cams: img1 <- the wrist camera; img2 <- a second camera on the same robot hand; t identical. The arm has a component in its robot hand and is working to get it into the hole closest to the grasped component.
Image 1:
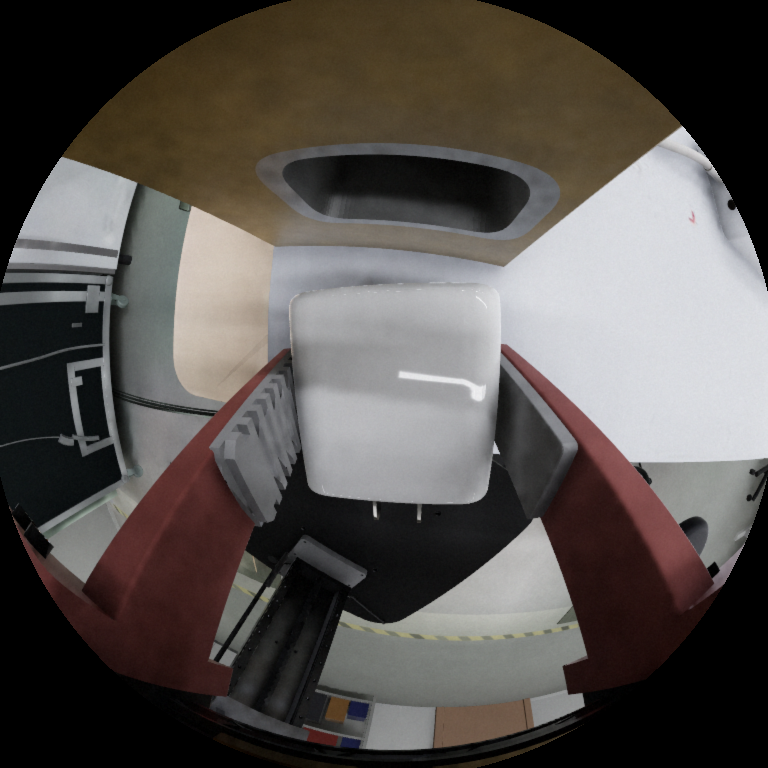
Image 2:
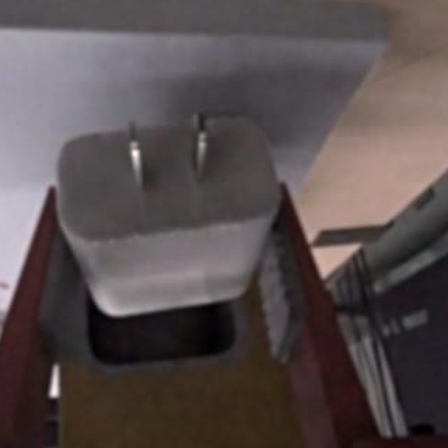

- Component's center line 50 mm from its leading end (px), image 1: [398, 478]
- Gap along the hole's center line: 21.7 mm
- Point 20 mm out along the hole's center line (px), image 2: [171, 294]
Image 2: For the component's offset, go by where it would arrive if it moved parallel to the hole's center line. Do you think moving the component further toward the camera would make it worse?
No
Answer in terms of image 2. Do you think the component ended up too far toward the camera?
No
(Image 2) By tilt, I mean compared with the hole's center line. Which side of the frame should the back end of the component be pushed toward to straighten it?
Right
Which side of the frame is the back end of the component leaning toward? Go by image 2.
Left
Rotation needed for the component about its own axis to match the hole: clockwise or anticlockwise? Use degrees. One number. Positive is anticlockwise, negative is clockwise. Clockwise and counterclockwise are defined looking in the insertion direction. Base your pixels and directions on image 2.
-1
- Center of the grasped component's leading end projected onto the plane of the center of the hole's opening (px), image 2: [160, 292]
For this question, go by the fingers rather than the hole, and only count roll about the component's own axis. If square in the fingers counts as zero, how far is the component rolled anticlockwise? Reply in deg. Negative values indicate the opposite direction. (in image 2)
+8
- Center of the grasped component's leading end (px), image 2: [169, 267]
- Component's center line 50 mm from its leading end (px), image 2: [167, 169]
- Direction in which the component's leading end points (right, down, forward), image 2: [-0.02, 0.41, 0.91]
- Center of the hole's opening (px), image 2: [162, 314]
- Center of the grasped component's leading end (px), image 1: [394, 290]
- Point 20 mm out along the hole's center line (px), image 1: [393, 277]
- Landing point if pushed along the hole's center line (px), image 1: [405, 210]
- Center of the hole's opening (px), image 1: [404, 195]
